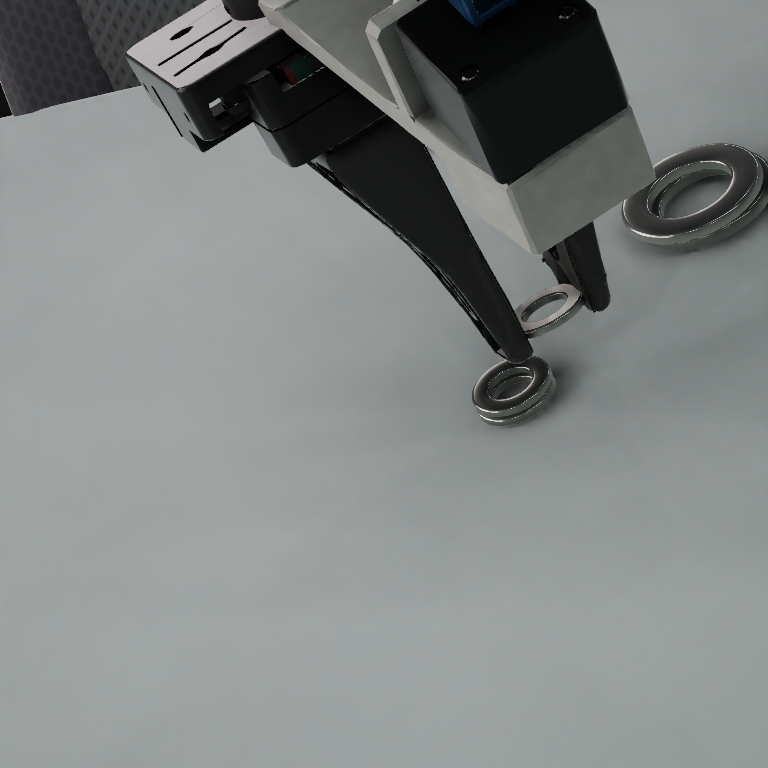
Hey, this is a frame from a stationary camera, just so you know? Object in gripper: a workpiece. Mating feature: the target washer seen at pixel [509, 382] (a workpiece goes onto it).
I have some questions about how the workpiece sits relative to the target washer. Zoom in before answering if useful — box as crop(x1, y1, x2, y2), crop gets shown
crop(410, 140, 740, 470)
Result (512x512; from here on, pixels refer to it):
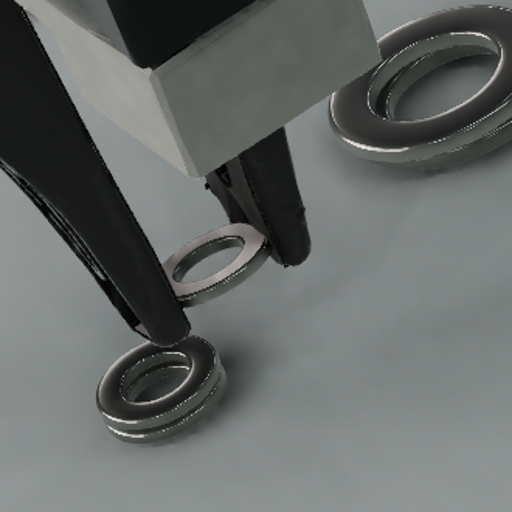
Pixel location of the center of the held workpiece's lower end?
(214, 270)
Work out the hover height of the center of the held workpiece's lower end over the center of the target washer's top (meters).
0.016
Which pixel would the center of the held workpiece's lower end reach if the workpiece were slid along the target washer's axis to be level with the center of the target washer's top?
(255, 352)
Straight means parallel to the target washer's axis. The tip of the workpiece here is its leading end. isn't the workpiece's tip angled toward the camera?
yes
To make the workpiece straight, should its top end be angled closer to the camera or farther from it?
It should be angled closer to the camera.
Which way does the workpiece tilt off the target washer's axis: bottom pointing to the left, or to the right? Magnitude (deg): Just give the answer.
2.5° right
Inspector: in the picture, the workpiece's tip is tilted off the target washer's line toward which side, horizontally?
Right
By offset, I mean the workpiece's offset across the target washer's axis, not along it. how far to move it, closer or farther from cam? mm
farther, 6 mm
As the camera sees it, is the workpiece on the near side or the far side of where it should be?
the near side
